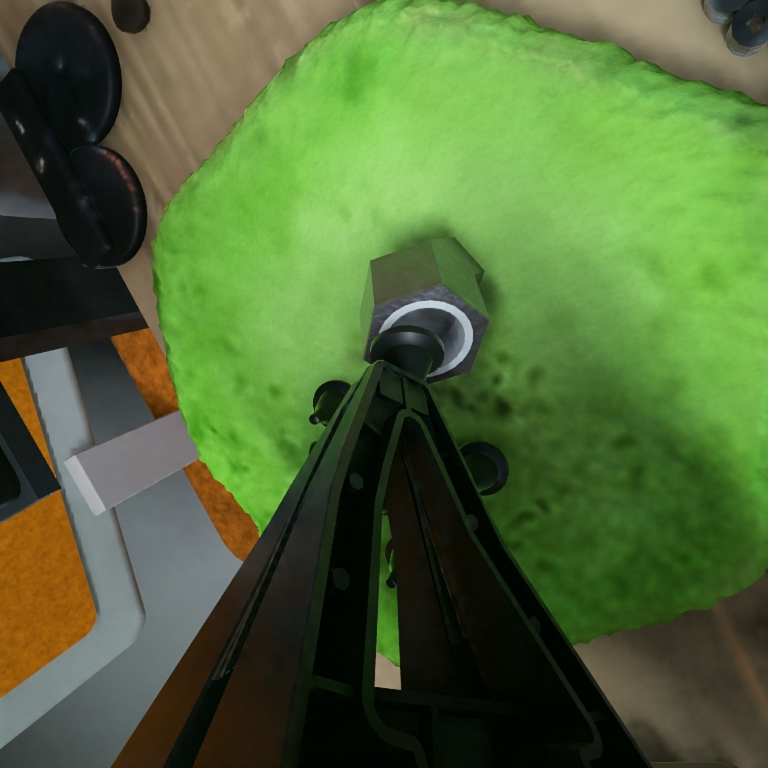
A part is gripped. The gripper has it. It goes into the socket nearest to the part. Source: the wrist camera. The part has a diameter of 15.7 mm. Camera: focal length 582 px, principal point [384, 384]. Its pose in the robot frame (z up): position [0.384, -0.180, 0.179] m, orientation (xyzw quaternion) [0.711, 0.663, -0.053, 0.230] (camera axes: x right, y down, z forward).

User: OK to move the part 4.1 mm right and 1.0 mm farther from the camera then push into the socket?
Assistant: No. Swing the part's rear end 7° right and 11° closer to the camera, pivoting on its leading end. Then make that move, and guide it straight in.

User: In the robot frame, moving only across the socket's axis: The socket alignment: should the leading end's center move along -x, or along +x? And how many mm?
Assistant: 0.6 mm +x

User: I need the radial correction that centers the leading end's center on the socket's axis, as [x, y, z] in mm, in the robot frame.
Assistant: [0.6, 3.7, -1.9]

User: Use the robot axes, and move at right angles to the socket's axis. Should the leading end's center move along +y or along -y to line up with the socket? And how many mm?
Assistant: 3.7 mm +y

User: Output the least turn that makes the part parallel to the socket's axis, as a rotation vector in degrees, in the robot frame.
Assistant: [-6, -10, 8]

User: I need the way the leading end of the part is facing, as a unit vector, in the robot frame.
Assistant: [-0.64, -0.20, -0.74]

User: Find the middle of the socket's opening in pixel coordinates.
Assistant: [425, 341]

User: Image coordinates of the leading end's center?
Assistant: [407, 346]

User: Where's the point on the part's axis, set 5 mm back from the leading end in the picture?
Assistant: [407, 365]

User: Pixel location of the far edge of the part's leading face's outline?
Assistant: [412, 369]

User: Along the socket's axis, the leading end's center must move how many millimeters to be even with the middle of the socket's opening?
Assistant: 2.0 mm

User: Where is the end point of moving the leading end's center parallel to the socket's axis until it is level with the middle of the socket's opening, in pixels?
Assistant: [406, 341]
